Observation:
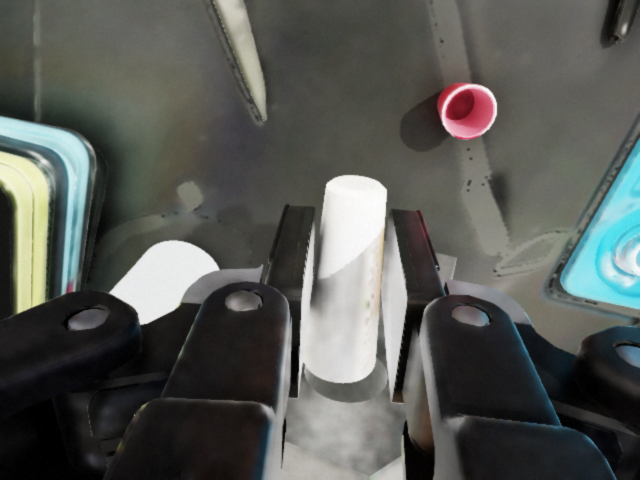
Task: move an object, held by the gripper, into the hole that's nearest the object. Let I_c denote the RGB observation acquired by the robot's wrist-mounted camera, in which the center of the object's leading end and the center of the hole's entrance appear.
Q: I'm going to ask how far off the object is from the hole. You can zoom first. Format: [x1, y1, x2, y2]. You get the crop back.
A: [100, 90, 490, 480]
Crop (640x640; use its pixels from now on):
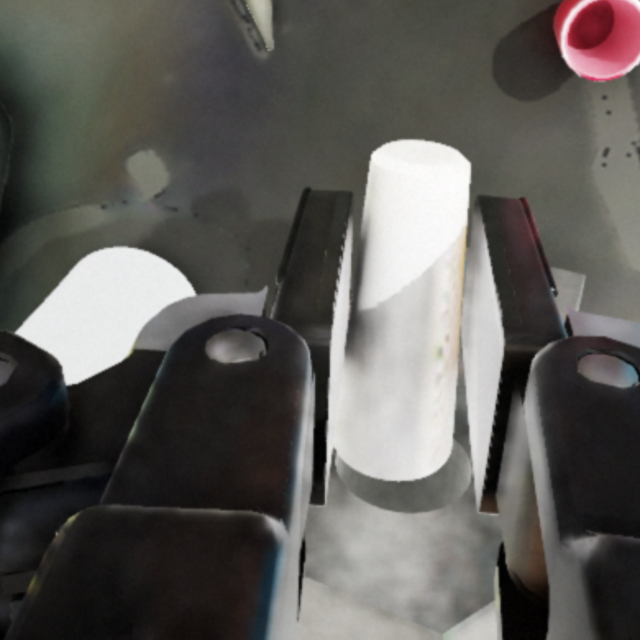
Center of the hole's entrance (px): [403, 462]
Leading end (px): [391, 440]
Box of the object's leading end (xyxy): [331, 404, 451, 483]
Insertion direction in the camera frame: [-0.06, 0.90, 0.43]
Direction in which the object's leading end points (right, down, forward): [-0.07, 0.90, 0.42]
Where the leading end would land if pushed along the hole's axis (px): [388, 471]
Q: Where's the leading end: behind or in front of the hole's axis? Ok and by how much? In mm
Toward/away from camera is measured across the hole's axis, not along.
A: In front, 2.3 mm
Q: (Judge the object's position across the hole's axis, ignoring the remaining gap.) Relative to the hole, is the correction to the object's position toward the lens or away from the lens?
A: Away from the lens
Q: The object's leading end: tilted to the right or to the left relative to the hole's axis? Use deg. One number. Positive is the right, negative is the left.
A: 0
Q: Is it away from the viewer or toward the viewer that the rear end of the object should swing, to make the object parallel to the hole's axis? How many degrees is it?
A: 0°
